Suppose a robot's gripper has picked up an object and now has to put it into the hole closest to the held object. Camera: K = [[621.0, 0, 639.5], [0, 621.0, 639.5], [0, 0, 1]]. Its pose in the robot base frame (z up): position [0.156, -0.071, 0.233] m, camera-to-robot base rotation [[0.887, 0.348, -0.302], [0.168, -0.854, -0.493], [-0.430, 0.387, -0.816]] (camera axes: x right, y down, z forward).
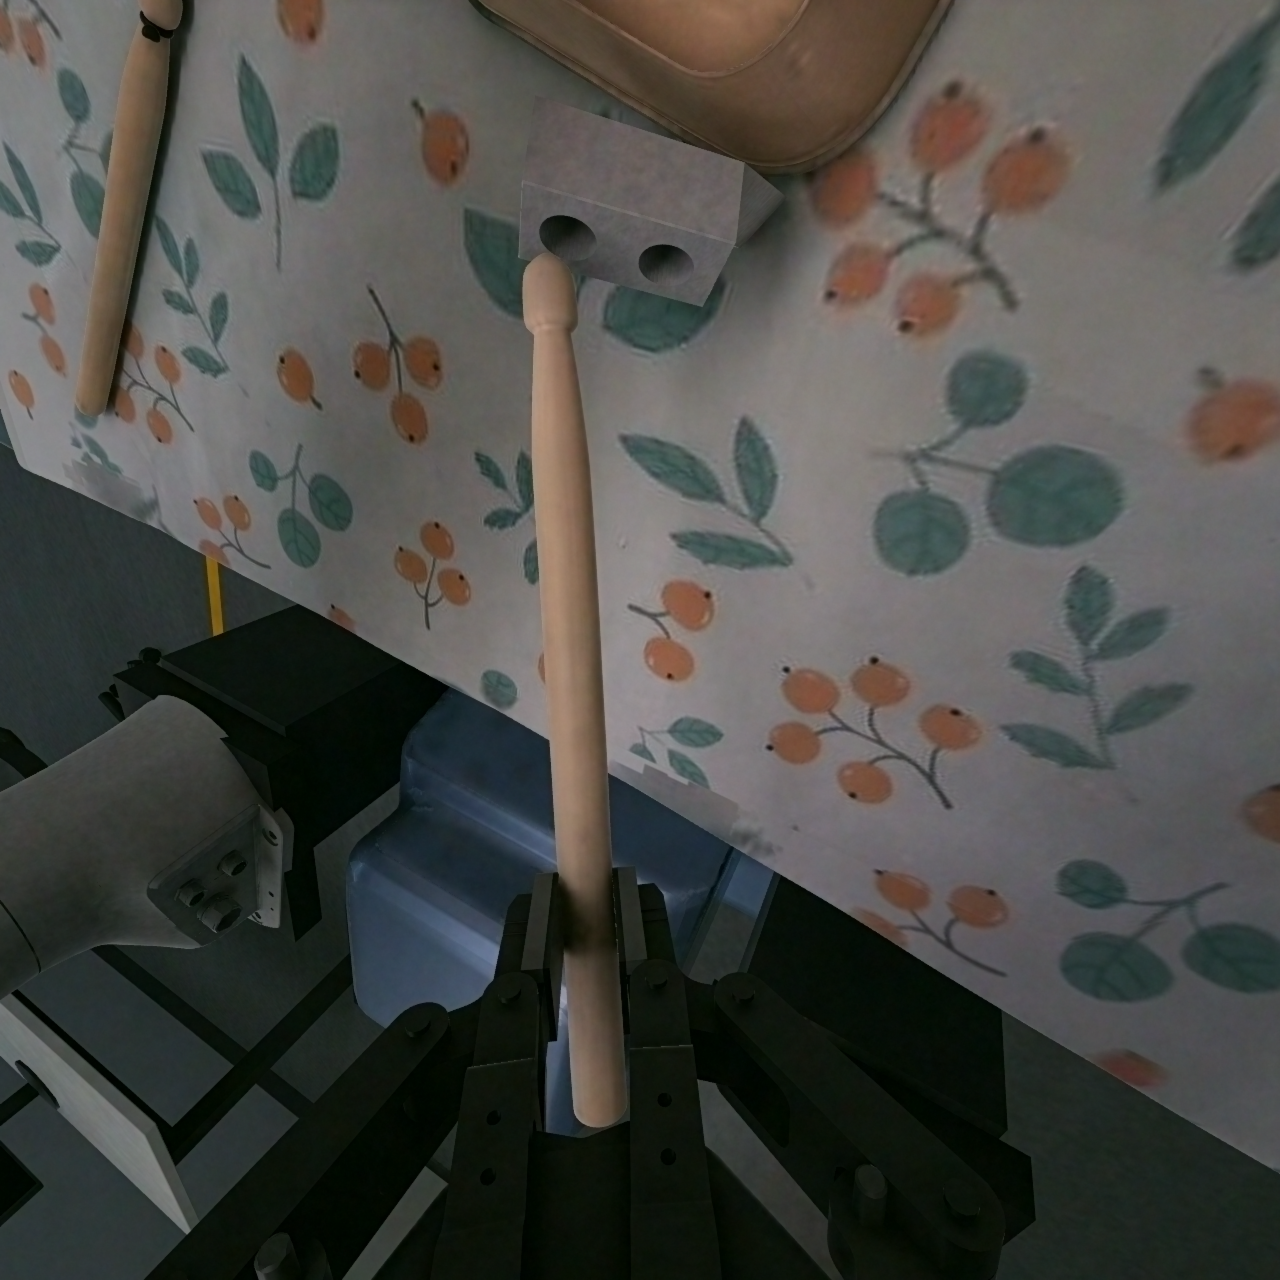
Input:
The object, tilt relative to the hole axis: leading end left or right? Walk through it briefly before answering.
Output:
Leading end at (546, 255)
50 mm back along its center line: (558, 455)
If it were straight, that would be at (519, 439)
The difference has a component of 42.2 px right
At about 4.01 px/mm, that's 42.2 / 4.01 = 10.5 mm
Its back end leans asin(10.5 / 50) = 12° that way, so its leading end points left
Answer: Left
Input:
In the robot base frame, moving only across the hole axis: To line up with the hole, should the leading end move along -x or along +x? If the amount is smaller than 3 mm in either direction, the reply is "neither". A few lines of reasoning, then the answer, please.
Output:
Move right ≈ 4.7 mm, along [0.84, -0.07, -0.54]
Move to the far side ≈ -0.6 mm, along [-0.46, -0.60, -0.65]
x: 4.7 × 0.84 + -0.6 × -0.46 = 4.2 mm
Answer: +x
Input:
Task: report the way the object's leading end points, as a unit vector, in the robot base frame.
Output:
[-0.36, 0.89, -0.28]
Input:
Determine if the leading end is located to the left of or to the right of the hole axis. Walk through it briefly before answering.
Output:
Leading end at (546, 255), hole at (568, 238)
Gap along the axis ≈ 5.6 mm
Pushed straight in, it lands at (549, 235)
Its miss has a component of 19.0 px left
Scale that way ≈ 4.02 px/mm
Offset = 19.0 / 4.02 = 4.7 mm
Answer: Left
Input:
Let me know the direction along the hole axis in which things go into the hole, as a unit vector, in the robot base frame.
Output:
[-0.28, 0.80, -0.53]
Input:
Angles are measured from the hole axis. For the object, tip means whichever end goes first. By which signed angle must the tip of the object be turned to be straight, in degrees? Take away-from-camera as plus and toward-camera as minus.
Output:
+11°
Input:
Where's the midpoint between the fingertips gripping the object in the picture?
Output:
(587, 912)
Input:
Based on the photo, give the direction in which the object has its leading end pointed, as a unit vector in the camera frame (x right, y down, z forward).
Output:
[-0.05, -0.99, -0.11]
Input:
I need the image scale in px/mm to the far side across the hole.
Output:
2.8
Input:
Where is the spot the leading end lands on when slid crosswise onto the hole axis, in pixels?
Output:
(565, 258)
